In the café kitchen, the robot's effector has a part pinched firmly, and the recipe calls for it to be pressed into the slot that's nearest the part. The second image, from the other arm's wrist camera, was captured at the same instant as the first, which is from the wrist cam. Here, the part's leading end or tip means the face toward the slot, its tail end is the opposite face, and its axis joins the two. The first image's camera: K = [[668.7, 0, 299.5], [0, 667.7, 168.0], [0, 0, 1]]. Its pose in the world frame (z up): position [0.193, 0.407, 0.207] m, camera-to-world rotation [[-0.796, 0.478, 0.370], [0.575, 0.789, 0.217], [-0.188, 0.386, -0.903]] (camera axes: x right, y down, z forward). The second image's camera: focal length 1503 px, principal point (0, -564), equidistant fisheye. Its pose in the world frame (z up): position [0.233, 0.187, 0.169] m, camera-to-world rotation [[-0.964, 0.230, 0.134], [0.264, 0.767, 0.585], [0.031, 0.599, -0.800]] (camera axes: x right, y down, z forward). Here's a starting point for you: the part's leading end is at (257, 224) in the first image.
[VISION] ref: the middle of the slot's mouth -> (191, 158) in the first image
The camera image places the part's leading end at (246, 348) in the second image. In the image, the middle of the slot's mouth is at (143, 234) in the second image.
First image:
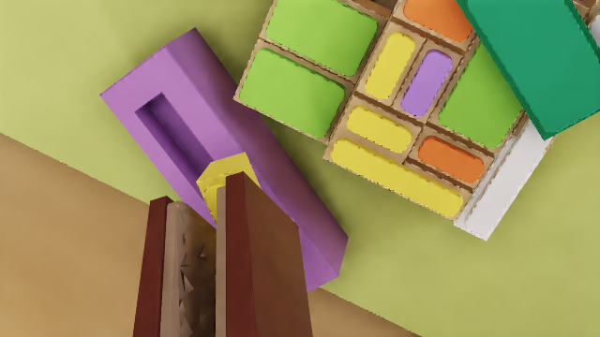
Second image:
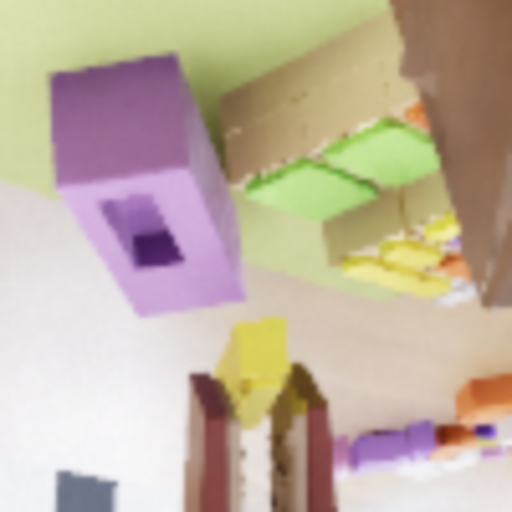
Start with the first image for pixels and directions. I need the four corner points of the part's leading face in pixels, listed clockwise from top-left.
(210, 162), (245, 151), (302, 283), (269, 290)
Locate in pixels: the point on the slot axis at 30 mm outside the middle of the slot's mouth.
(139, 216)
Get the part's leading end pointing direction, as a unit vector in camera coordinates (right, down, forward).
[0.18, -0.41, 0.90]
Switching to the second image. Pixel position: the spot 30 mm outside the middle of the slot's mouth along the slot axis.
(158, 400)
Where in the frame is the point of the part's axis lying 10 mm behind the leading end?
(253, 402)
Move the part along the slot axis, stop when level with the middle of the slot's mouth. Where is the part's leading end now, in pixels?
(235, 254)
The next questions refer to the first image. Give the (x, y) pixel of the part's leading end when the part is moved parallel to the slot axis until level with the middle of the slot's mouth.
(276, 188)
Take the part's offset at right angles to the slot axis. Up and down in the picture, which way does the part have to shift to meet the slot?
Up
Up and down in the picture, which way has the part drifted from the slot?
Down
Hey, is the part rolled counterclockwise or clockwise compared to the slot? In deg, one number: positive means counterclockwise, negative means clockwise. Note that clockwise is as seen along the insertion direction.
-15
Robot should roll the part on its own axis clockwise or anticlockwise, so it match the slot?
anticlockwise
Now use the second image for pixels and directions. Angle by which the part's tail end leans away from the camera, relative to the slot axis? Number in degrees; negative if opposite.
1
